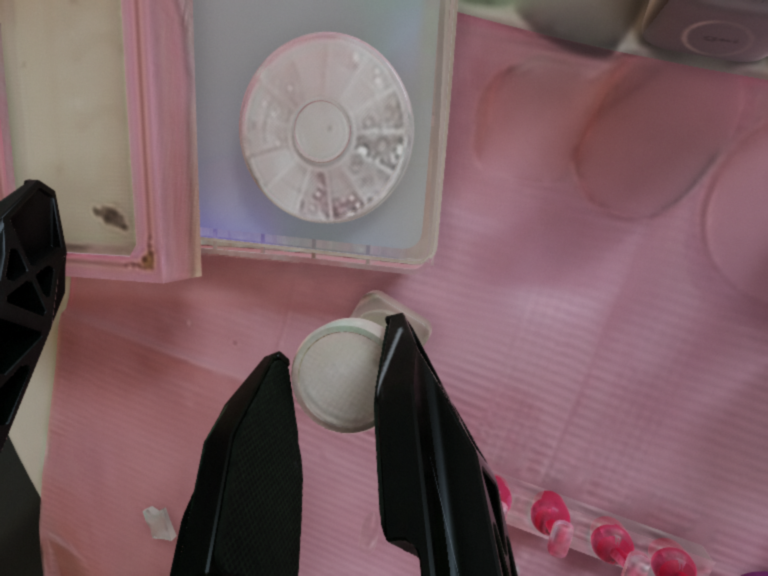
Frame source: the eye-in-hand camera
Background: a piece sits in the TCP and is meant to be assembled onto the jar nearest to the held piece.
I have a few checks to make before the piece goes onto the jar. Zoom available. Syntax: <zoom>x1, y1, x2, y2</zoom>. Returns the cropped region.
<zoom>260, 230, 480, 450</zoom>
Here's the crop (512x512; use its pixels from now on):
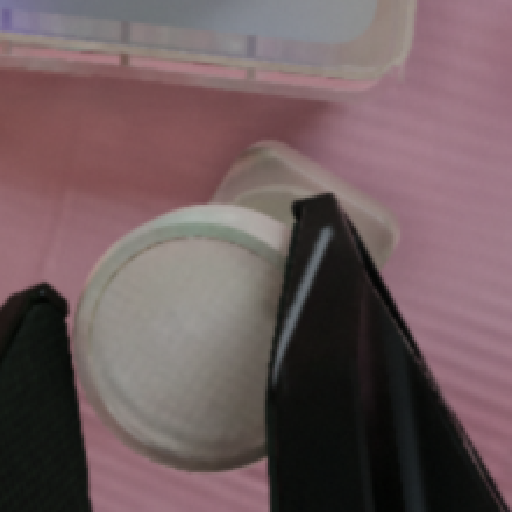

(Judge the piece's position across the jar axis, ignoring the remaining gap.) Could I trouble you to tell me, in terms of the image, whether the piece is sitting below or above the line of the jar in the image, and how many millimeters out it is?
Above, 5.2 mm

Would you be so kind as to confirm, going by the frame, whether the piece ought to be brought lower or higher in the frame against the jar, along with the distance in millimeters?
Lower, 5.2 mm

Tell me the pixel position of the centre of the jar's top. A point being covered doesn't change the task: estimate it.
(272, 265)

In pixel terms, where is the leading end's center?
(214, 330)

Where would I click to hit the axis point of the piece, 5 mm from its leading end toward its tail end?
(202, 345)

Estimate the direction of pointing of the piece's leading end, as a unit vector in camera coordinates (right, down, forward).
[0.21, -0.13, 0.97]

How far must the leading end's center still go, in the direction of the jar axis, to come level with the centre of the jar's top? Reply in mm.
45.7 mm

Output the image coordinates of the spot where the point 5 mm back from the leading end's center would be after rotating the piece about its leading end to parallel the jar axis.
(201, 345)

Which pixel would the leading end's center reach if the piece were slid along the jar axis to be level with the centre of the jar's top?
(301, 235)

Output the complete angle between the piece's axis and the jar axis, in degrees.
1.7°
